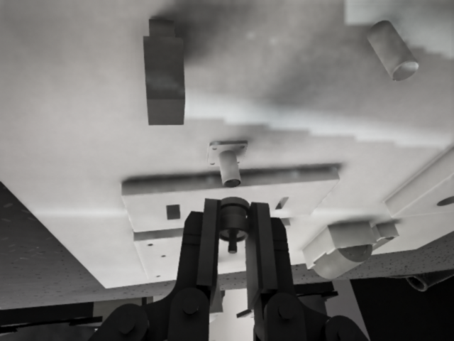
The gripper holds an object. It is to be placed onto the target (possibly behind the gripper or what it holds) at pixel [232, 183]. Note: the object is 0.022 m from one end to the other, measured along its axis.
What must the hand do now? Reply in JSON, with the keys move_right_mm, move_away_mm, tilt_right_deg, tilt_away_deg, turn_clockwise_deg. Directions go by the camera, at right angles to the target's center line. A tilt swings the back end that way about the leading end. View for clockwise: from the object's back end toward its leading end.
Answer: {"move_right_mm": 1.1, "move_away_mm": -6.8, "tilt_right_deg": 9, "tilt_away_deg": 8, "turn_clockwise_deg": 0}
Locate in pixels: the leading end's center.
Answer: (233, 205)
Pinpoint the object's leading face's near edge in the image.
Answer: (232, 196)
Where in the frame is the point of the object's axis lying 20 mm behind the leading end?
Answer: (232, 247)
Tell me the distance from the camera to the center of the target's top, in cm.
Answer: 13.7 cm
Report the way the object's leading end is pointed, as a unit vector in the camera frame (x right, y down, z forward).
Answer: [0.03, -0.79, 0.61]
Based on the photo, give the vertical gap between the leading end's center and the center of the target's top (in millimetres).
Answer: 7 mm
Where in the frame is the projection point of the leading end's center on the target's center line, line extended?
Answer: (234, 198)
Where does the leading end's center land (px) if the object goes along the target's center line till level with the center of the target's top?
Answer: (230, 190)
